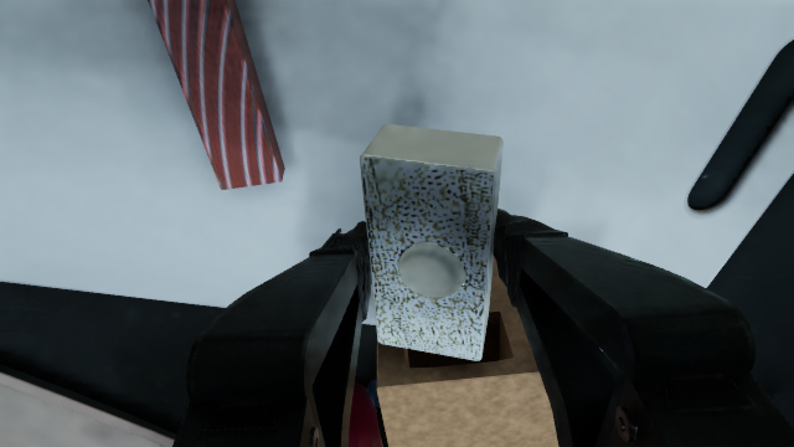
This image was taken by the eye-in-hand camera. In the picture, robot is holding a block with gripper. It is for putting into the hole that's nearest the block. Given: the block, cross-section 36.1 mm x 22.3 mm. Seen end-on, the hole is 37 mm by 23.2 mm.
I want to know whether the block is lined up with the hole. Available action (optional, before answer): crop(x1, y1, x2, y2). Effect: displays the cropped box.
crop(270, 117, 600, 447)
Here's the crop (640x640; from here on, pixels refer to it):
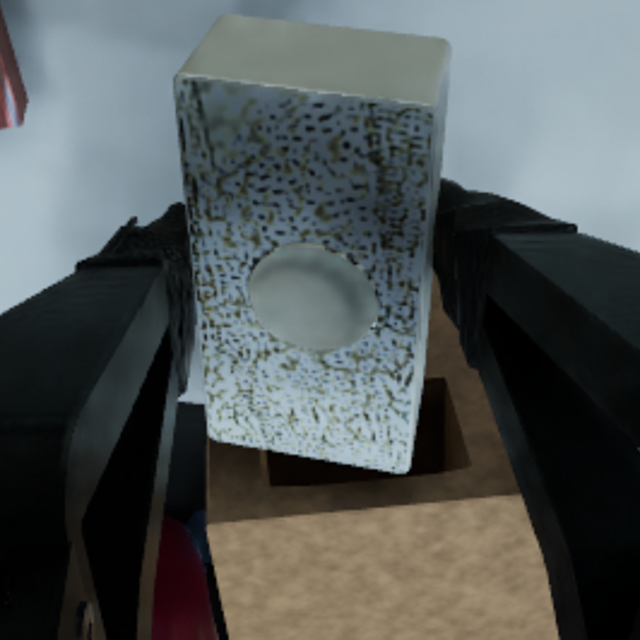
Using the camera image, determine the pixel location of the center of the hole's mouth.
(358, 430)
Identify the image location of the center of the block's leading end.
(317, 413)
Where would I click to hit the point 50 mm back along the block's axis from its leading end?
(316, 186)
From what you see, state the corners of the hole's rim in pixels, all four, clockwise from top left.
(257, 395), (445, 376), (473, 470), (262, 490)
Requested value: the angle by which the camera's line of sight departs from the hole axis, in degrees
43 degrees
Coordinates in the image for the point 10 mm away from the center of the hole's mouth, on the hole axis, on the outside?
(356, 392)
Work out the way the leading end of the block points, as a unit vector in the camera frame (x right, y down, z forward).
[0.05, 0.82, 0.56]
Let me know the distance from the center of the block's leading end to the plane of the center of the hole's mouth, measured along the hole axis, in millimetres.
4.6 mm
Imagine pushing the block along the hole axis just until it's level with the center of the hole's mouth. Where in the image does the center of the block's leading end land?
(319, 430)
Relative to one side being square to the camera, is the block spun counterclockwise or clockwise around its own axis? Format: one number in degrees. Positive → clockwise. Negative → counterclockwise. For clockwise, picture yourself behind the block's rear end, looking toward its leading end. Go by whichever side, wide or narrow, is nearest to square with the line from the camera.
+12
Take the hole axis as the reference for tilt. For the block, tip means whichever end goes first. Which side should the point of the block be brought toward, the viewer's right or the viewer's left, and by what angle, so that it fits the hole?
The viewer's right, 4°
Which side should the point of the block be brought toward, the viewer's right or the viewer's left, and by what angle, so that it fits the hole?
The viewer's right, 4°
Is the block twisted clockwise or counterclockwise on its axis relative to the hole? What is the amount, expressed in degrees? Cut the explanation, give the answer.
Clockwise, 17 degrees
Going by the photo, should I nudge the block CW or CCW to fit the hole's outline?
Nudge it 17° CCW.
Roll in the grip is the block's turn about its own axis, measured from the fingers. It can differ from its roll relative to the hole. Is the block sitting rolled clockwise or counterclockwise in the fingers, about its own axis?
Clockwise
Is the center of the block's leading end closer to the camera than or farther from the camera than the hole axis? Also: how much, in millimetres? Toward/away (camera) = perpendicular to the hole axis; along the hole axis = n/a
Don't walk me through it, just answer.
Farther, 0.6 mm
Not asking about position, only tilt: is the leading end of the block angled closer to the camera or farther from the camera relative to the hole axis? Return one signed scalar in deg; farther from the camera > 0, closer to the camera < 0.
+1
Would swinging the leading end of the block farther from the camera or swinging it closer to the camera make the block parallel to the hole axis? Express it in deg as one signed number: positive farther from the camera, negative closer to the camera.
-1
